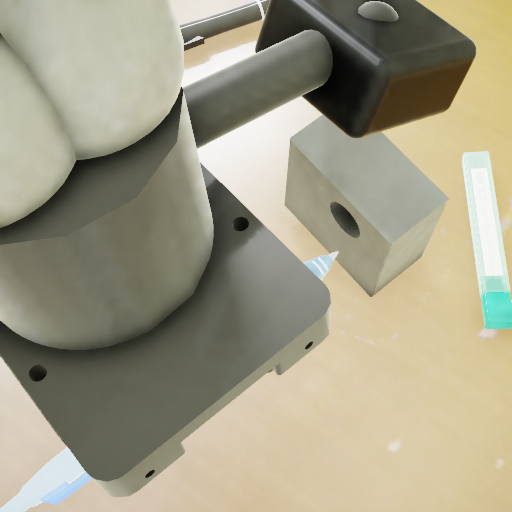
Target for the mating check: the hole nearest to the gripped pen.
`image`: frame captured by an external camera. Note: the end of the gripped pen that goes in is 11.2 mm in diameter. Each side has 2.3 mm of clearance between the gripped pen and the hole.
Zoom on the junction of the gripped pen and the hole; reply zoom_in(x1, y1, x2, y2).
zoom_in(310, 170, 420, 280)
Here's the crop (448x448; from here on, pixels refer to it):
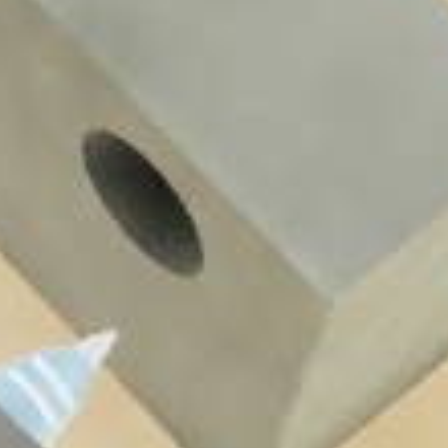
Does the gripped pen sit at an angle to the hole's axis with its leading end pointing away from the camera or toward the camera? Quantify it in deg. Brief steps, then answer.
Leading end at [113, 333]
10 mm back along its center line: [28, 401]
If it were straight, that would be at [28, 400]
The difference has a component of 0.2 px away from the camera
At about 3.5 px/mm, that's 0.2 / 3.5 = 0.1 mm
Its rear end leans asin(0.1 / 10) = 1° that way, so its leading end points toward the camera
So: toward, 1°
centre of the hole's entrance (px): [142, 203]
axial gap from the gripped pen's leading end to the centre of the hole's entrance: 8.5 mm
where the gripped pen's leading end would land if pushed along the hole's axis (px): [185, 277]
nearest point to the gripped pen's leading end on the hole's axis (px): [69, 259]
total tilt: 1°
